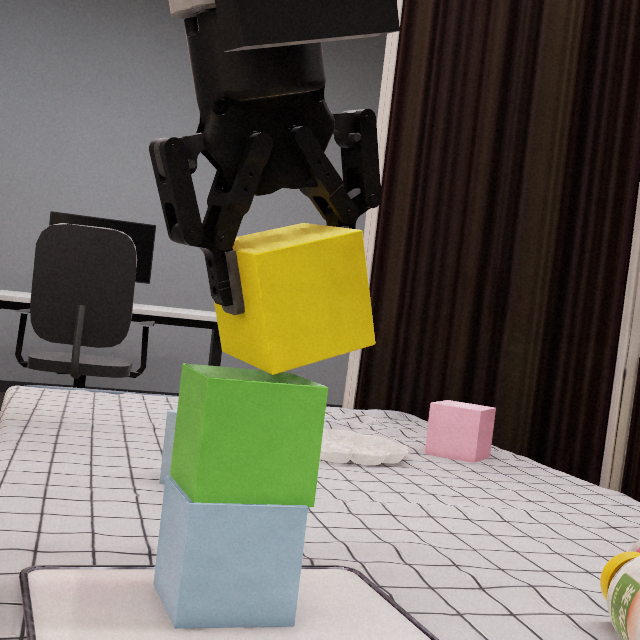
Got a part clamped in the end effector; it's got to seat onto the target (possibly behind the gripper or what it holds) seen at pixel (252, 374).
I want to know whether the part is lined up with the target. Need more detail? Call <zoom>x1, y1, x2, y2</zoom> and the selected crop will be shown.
<zoom>90, 100, 480, 490</zoom>
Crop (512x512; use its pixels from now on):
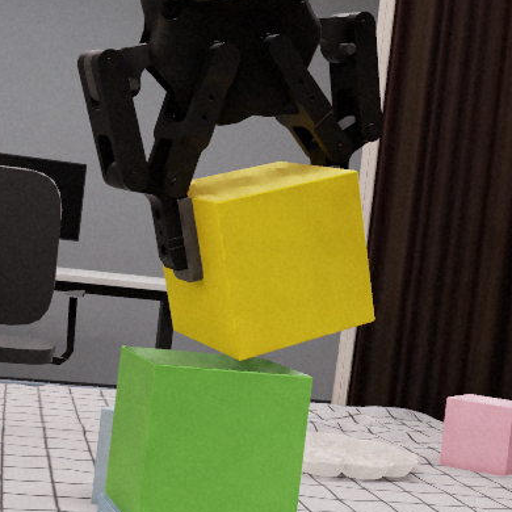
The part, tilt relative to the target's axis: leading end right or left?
right
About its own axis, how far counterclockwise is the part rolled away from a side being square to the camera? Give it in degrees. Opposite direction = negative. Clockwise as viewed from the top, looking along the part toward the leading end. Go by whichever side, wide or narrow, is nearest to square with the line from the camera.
+27
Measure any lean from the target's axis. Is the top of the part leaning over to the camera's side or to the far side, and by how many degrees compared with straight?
To the camera's side, 13 degrees.
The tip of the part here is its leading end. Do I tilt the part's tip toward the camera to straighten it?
Yes.
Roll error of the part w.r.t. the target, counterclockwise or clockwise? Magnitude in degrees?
10° counterclockwise
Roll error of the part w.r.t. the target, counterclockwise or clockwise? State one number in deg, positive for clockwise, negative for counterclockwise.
-10
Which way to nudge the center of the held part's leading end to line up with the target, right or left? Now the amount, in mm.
25 mm left
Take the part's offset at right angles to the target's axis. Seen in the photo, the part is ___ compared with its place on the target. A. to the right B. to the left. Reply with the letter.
A
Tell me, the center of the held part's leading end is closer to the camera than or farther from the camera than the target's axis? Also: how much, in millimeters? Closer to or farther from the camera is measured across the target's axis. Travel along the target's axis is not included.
Can't tell exactly from this view: probably between 9 mm farther and 34 mm farther. A closer look or another angle would help.
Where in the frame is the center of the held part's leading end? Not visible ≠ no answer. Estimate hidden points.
(271, 326)
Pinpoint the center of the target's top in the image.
(213, 360)
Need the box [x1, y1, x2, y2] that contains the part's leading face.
[172, 296, 375, 361]
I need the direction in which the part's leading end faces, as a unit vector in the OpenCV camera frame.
[0.13, 0.96, 0.25]
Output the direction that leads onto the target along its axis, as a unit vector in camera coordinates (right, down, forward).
[-0.11, 0.99, 0.03]
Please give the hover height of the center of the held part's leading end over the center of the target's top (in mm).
17
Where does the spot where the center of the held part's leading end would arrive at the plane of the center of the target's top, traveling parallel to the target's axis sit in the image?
(267, 363)
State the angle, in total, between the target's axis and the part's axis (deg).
19
